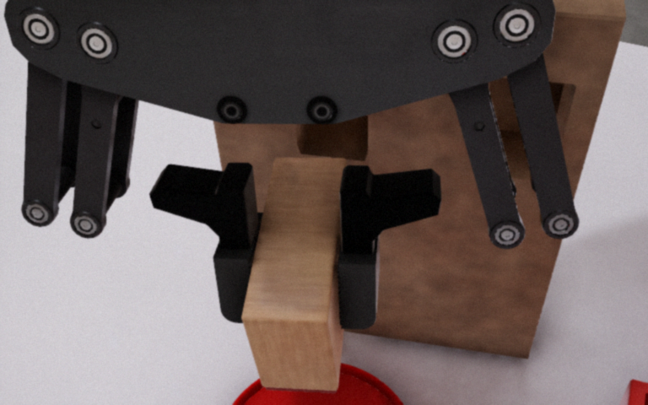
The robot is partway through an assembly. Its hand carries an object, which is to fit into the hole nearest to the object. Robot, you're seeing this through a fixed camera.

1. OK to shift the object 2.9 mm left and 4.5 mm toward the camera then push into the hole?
Not yet. Swing the object's back end 6 degrees left, pivoting on its leading end. Roll it 3 degrees clockwise, as seen from its back end. Then make that move, and guide it straight in.
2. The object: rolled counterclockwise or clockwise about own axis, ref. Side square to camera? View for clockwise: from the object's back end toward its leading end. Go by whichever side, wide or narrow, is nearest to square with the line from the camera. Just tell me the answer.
Counterclockwise
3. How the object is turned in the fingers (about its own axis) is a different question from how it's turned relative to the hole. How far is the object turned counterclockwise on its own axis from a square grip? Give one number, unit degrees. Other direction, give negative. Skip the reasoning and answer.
1
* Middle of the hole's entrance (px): (330, 112)
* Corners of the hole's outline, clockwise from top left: (290, 58), (368, 65), (367, 161), (297, 153)
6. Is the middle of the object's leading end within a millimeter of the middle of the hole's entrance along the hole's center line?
No
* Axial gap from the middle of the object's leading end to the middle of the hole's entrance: 27.3 mm
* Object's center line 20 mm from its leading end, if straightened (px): (298, 261)
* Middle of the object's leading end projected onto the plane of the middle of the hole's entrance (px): (337, 127)
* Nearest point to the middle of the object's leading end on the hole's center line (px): (308, 183)
